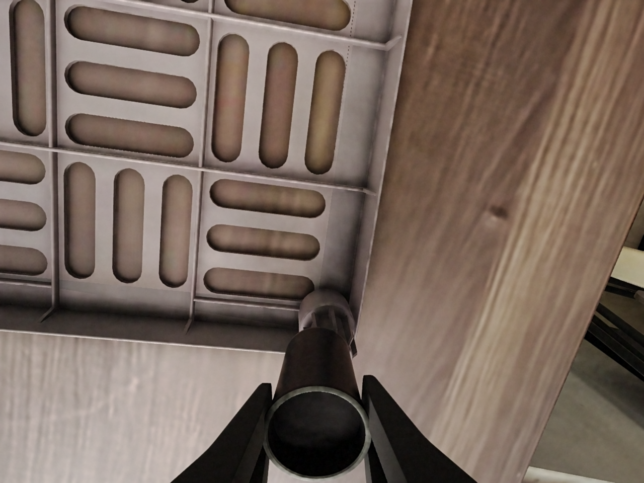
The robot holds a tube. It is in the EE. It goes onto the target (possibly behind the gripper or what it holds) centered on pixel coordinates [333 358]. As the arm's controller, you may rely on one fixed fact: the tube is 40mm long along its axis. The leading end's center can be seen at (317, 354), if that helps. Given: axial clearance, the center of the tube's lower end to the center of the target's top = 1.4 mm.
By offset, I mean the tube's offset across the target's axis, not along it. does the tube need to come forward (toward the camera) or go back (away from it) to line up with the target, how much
back, 3.4 mm

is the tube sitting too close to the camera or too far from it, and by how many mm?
too close to the camera, 3.4 mm

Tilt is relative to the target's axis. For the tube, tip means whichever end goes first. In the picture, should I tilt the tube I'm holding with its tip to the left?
Yes

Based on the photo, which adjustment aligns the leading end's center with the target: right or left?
right

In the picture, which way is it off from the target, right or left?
left

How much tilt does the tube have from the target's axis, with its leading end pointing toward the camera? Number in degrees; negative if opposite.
-1.1

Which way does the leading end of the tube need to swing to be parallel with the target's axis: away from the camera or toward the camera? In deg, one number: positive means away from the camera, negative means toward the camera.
-1.1
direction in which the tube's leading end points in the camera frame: [0.00, -0.21, 0.98]
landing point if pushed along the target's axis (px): (317, 352)
